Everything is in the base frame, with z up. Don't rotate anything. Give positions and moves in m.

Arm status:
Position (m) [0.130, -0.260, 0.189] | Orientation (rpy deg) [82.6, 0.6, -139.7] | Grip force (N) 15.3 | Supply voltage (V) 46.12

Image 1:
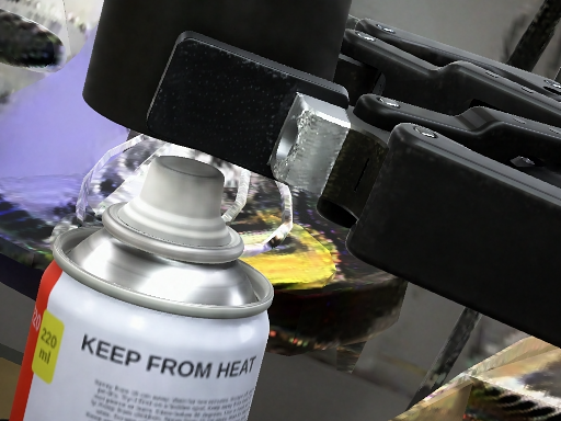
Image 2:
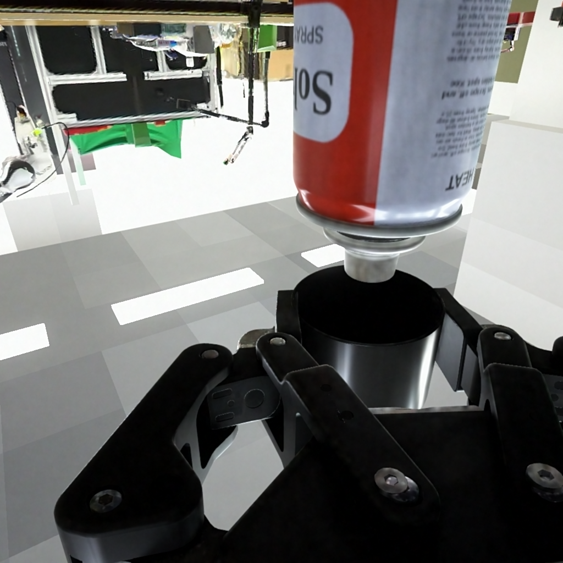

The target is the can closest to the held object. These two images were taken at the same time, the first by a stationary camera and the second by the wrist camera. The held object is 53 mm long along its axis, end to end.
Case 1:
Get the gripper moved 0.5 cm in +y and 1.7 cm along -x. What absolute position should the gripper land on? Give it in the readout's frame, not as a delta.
[0.113, -0.255, 0.189]

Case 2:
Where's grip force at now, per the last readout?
15.3 N

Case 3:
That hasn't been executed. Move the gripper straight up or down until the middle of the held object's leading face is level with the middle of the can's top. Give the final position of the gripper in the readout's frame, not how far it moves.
[0.130, -0.260, 0.178]
